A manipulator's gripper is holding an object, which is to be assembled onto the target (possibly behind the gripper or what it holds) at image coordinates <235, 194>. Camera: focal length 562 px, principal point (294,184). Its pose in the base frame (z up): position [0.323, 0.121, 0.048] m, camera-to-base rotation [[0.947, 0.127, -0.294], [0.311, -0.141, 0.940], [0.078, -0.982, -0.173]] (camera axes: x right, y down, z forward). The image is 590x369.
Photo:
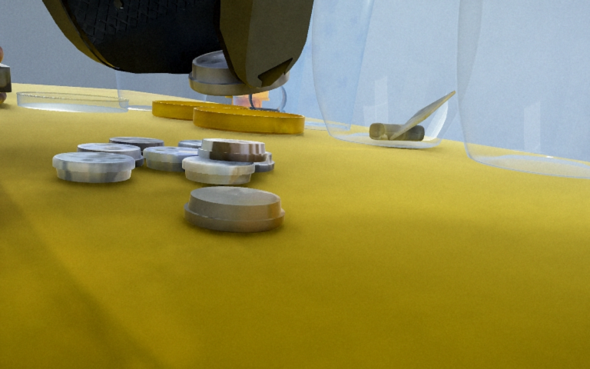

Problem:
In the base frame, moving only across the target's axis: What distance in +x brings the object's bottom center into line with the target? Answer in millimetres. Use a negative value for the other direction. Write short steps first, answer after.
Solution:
Move right ≈ 0.6 mm, along [0.92, 0.40, 0.00]
Move away from the camera ≈ -7.1 mm, along [-0.40, 0.92, 0.00]
x: 0.6 × 0.92 + -7.1 × -0.4 = 3.4 mm
So: +3.4

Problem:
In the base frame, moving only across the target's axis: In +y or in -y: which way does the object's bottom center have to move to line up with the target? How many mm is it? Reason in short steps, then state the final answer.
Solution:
Move right ≈ 0.6 mm, along [0.92, 0.40, 0.00]
Move away from the camera ≈ -7.1 mm, along [-0.40, 0.92, 0.00]
y: 0.6 × 0.4 + -7.1 × 0.92 = -6.3 mm
So: -y, 6.3 mm

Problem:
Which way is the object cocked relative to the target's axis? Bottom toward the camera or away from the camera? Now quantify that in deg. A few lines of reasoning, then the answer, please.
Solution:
If it were straight, the object would be seen about 90° from end-on
It's seen about 76° from end-on
Its rear end leans 90 - 76 = 14° toward the camera, so its bottom points away from the camera
So: away, 14°

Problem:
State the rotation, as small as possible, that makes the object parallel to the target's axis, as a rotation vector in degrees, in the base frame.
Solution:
[-17, 3, 0]

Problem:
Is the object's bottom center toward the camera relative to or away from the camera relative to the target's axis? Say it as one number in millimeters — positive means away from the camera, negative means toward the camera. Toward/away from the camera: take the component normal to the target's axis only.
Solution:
+7.1

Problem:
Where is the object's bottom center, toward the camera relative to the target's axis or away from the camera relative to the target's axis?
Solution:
away

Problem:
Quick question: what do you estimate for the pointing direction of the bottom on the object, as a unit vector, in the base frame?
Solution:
[0.05, 0.29, -0.96]
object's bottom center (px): (240,82)
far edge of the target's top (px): (236,186)
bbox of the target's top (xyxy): [190, 186, 280, 205]
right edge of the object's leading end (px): (290,78)
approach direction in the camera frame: [-0.08, 0.98, 0.17]
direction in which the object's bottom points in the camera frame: [0.06, 0.90, 0.42]
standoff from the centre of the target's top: 28.4 mm
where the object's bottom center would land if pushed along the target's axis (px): (233,189)
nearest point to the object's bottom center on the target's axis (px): (242,82)
